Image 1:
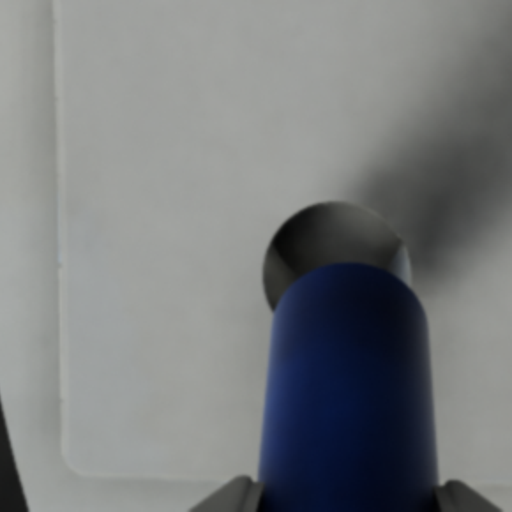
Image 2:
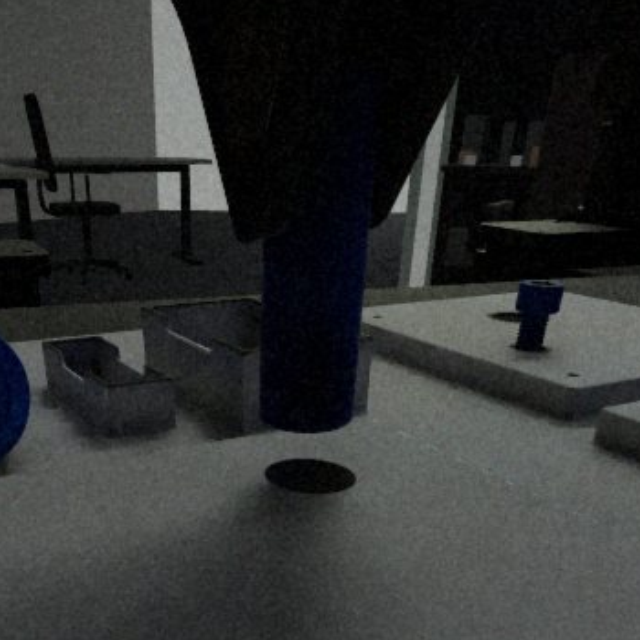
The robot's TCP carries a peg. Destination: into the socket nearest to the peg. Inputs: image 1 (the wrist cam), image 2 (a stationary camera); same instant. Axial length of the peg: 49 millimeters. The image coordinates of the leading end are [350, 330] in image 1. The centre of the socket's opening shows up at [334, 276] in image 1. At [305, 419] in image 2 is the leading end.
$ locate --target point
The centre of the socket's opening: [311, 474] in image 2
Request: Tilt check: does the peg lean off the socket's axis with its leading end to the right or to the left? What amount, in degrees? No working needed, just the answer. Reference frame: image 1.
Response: 0 deg

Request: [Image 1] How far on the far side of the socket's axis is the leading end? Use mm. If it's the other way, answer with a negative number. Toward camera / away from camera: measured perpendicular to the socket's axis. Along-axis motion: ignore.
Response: +0.2

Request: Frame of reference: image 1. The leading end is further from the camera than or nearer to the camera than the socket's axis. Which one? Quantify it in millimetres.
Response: Further, 0.2 mm

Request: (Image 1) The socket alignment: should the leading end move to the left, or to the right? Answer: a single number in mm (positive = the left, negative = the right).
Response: +1.8

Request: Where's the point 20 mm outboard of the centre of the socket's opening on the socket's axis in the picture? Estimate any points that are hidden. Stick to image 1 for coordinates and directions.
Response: [330, 383]

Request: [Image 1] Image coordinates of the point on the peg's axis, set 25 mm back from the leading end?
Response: [348, 485]

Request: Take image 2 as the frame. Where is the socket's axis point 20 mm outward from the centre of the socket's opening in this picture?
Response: [318, 359]

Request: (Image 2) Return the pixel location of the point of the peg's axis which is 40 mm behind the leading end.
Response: [320, 145]

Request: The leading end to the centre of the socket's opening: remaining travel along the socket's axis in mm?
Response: 10.2 mm

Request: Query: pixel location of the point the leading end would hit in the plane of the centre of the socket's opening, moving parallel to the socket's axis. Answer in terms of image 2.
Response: [301, 476]

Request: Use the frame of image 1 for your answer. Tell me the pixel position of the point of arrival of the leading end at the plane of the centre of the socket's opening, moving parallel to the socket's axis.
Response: [351, 278]
